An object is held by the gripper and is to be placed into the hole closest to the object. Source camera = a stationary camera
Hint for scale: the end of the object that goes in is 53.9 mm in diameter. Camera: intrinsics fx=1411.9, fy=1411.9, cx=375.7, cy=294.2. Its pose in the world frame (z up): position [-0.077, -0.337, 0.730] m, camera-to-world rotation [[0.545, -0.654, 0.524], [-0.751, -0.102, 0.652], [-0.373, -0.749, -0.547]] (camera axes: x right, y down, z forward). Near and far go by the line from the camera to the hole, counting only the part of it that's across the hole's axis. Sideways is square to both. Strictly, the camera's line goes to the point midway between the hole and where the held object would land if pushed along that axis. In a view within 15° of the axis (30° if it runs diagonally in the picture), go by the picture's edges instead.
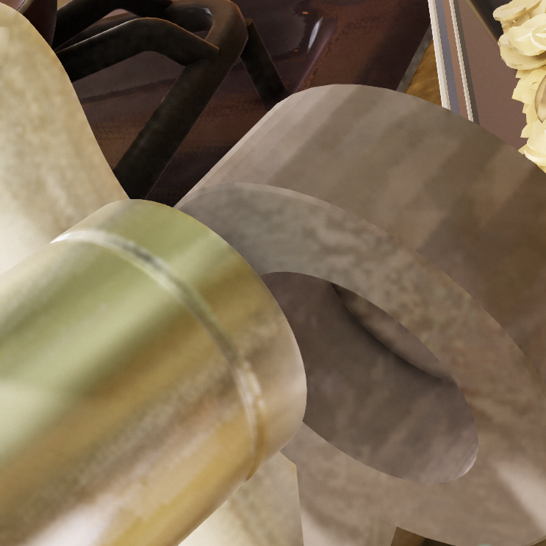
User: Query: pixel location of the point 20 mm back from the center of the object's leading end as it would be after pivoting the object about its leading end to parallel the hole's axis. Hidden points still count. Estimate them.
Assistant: (119, 406)
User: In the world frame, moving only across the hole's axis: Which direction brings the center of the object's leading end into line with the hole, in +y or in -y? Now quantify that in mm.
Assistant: 15.1 mm -y
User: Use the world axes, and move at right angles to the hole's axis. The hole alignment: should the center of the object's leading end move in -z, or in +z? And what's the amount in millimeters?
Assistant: 25.2 mm -z
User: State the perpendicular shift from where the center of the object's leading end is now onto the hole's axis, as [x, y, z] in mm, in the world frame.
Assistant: [0.0, -15.1, -25.2]
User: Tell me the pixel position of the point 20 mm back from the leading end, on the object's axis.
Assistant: (113, 390)
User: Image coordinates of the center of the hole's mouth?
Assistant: (353, 382)
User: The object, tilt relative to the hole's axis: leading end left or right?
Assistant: Right
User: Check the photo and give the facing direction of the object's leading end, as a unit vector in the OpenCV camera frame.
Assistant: [0.58, -0.51, 0.64]
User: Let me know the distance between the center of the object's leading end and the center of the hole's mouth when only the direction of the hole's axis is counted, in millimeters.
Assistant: 15.6
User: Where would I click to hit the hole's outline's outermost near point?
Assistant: (408, 329)
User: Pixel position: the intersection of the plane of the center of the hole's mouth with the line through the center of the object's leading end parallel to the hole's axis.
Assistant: (242, 273)
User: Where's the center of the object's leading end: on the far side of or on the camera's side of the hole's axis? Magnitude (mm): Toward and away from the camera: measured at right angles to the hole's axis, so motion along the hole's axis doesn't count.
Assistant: 3.7 mm to the camera's side
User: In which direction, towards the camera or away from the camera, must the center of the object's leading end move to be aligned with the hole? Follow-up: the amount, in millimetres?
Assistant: 3.7 mm away
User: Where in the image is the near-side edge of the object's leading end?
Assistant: (246, 257)
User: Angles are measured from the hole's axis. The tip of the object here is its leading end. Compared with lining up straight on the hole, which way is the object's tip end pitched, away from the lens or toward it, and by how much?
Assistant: Away from the lens, 8°
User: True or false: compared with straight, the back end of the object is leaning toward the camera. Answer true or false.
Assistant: true
